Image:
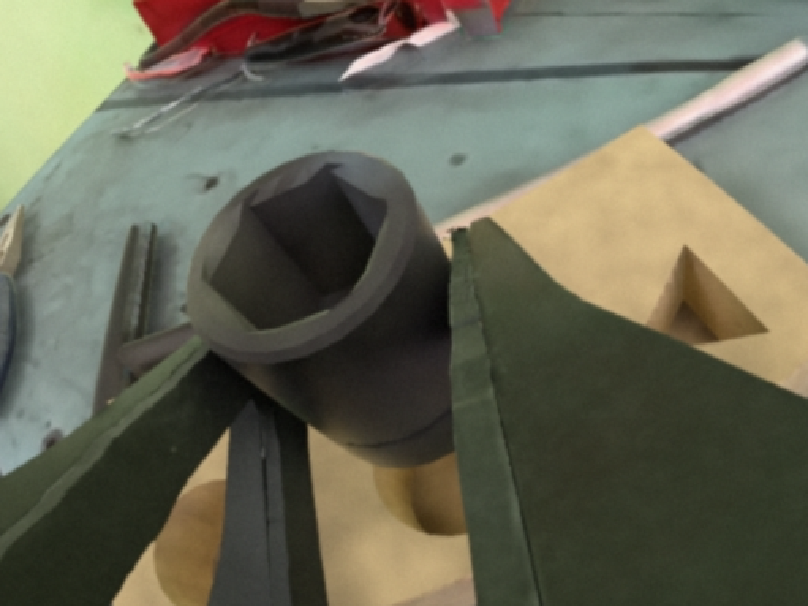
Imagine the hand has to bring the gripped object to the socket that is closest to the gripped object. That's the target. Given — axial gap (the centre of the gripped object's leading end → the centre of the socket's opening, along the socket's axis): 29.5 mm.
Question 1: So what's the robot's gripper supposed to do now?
Swing the gripped object's back end 2° up in the image, pivoting on its leading end. Then push it straight in.
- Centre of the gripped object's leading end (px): (410, 383)
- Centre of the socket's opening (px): (453, 454)
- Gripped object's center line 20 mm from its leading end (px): (357, 323)
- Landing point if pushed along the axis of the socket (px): (460, 444)
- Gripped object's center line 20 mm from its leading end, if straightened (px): (358, 317)
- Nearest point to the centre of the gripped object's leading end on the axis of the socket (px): (401, 395)
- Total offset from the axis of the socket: 2.3 mm
